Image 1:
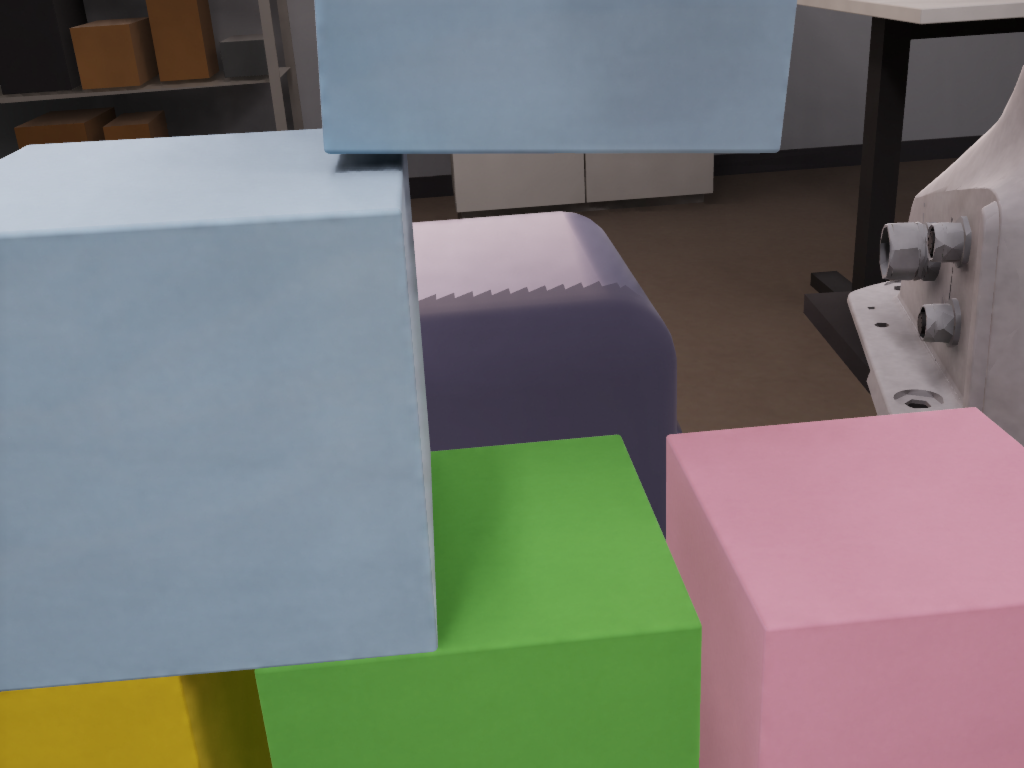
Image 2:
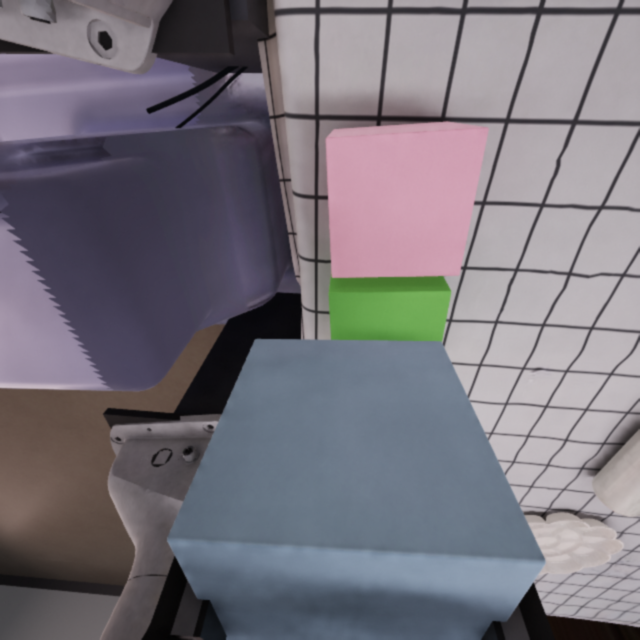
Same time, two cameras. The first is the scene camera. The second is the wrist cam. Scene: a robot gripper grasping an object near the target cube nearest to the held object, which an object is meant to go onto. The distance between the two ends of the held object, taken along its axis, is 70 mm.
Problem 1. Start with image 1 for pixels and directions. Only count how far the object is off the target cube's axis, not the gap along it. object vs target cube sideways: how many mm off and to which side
2 mm, right

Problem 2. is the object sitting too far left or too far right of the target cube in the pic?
too far right

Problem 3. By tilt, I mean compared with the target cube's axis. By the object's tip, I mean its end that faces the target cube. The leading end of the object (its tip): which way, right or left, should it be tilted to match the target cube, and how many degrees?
Right, 4°

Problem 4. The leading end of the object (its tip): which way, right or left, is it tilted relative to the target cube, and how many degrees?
Left, 4°

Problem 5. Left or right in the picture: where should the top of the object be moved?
Left

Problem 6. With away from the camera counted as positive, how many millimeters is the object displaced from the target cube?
24 mm

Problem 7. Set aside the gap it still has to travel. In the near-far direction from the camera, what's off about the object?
It's too far from the camera.
